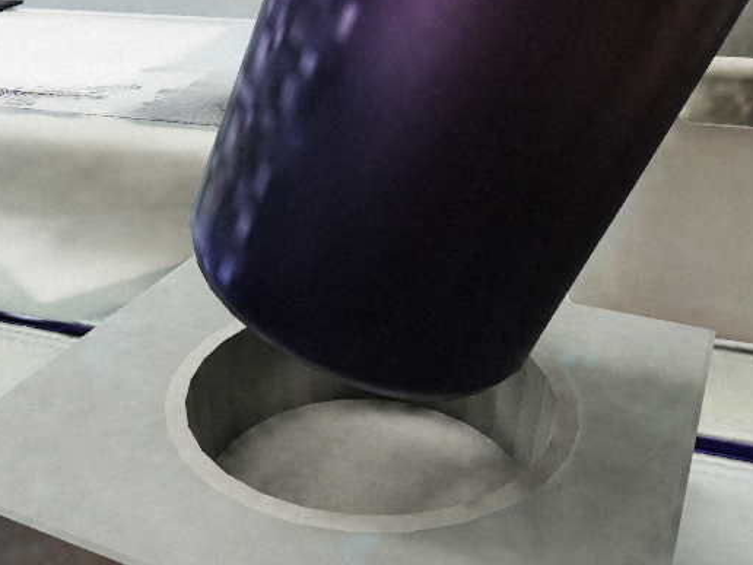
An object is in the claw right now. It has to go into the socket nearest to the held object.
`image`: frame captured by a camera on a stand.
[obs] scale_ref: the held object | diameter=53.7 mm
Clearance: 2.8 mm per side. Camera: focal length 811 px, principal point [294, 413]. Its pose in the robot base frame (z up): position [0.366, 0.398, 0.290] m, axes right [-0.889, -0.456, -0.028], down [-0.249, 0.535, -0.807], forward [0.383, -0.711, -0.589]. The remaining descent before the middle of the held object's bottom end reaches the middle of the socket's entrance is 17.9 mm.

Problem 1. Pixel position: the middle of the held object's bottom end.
[354, 288]
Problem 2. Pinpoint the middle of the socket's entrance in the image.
[368, 389]
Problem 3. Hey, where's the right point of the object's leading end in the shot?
[507, 345]
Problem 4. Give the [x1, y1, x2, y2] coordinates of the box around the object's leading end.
[190, 197, 507, 405]
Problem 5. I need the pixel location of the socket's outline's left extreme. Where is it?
[187, 385]
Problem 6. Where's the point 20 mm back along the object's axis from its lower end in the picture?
[411, 169]
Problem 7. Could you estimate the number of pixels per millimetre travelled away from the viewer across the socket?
3.5
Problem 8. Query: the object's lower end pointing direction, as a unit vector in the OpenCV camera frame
[-0.35, 0.72, 0.60]
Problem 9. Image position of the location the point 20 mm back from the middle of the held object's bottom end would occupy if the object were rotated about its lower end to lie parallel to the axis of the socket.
[357, 157]
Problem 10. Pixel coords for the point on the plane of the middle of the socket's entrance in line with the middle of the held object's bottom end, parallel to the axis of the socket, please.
[353, 387]
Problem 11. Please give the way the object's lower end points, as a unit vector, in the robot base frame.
[0.36, 0.12, -0.93]
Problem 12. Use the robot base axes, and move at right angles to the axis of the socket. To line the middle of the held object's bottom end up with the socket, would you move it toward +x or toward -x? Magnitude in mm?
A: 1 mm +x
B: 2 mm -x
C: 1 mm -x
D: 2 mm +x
B
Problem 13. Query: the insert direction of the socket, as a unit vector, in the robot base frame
[0.00, 0.00, -1.00]
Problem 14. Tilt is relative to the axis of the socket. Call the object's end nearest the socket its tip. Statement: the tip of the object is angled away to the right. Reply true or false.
false
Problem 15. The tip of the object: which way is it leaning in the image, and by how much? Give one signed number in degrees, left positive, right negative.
22.0°
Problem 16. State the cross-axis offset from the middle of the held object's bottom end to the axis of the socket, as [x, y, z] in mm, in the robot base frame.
[-2.5, -0.5, 0.0]
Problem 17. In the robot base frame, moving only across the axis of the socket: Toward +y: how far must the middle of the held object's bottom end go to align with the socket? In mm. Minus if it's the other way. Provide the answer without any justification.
0
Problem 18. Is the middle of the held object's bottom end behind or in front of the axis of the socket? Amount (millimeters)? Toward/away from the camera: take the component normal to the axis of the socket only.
1 mm behind
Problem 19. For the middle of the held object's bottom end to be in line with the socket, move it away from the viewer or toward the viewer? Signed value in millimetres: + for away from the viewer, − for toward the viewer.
-1
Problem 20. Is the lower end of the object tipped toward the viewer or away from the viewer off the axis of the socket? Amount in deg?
1.6 deg away
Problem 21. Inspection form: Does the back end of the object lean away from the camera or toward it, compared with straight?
The back end leans 1.6° toward the camera.
